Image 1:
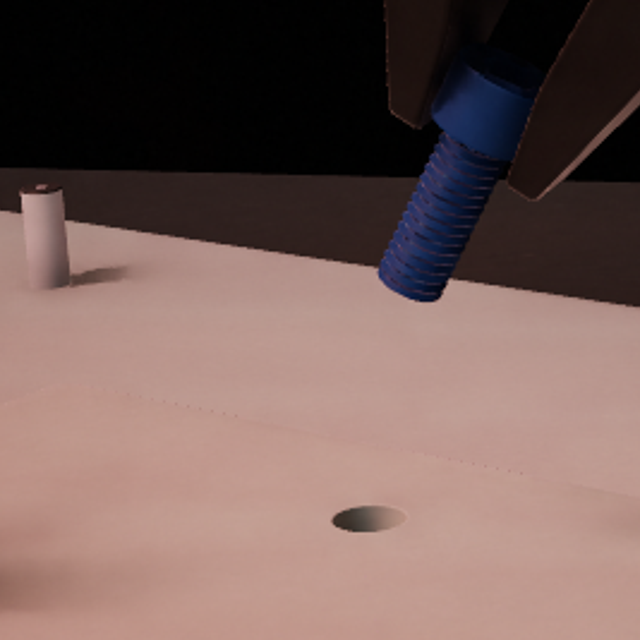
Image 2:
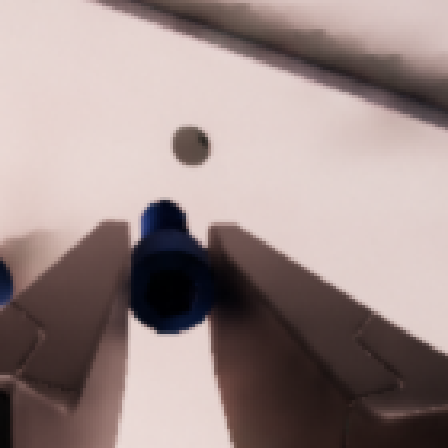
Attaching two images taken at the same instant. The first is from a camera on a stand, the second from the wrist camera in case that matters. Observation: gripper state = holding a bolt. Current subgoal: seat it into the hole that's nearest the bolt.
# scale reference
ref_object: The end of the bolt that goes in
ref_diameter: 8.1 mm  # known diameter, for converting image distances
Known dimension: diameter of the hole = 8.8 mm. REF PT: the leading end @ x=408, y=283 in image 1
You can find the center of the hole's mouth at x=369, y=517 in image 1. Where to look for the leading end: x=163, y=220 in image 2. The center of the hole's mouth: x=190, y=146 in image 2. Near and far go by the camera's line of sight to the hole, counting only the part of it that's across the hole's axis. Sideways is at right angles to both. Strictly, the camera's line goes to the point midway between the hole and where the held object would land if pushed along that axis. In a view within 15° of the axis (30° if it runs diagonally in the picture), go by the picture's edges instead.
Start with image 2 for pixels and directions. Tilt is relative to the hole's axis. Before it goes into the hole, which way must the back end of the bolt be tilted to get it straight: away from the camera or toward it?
The back end must be tilted 23.3° away from the camera.
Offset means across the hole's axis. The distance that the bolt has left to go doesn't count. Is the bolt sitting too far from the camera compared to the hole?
No
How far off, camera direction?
4.0 mm too close to the camera.
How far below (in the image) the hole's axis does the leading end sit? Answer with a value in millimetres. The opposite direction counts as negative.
9.5
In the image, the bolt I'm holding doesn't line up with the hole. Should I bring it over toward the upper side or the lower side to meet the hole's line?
upper
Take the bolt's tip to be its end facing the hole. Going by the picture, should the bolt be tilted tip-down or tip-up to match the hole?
tip-down
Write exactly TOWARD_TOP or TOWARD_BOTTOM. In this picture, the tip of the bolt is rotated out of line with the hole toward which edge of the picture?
TOWARD_TOP
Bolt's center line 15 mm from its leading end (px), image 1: x=461, y=173
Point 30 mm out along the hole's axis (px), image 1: x=355, y=281
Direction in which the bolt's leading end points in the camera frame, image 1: [-0.42, 0.80, 0.43]
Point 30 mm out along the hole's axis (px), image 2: x=123, y=182
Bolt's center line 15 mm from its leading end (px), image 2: x=166, y=254
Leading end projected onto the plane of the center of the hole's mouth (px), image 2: x=228, y=175
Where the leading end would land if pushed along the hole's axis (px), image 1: x=422, y=539
